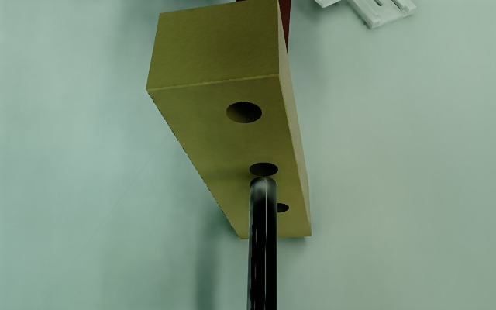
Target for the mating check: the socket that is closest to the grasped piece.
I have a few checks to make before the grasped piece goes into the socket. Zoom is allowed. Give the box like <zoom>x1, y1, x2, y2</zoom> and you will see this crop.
<zoom>190, 140, 320, 270</zoom>
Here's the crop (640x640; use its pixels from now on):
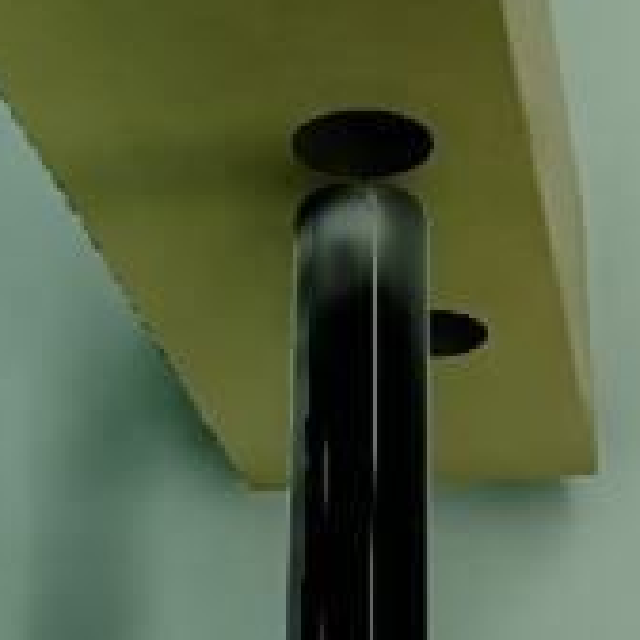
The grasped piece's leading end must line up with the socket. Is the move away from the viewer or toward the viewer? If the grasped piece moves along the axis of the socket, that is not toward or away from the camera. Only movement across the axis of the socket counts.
Toward
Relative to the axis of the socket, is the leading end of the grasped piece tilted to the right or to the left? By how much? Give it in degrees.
Right, 1 degree
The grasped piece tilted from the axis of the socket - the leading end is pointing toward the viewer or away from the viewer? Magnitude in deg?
Toward, 5 degrees
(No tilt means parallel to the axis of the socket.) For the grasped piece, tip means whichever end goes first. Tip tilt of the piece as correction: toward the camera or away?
As correction, the tip should be tilted 5° away from the camera.
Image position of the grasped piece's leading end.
(362, 199)
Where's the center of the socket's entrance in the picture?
(362, 145)
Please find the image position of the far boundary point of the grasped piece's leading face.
(362, 223)
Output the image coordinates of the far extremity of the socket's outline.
(362, 178)
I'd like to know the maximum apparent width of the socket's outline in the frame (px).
143 px
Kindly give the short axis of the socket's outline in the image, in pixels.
69 px
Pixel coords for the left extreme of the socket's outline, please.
(290, 144)
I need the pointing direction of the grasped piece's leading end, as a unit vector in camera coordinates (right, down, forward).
[0.03, -0.90, 0.43]
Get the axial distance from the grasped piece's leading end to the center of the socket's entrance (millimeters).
4 mm
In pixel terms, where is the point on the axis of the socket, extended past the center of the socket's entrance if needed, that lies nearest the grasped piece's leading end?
(362, 189)
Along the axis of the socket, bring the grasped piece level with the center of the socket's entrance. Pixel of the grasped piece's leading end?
(362, 155)
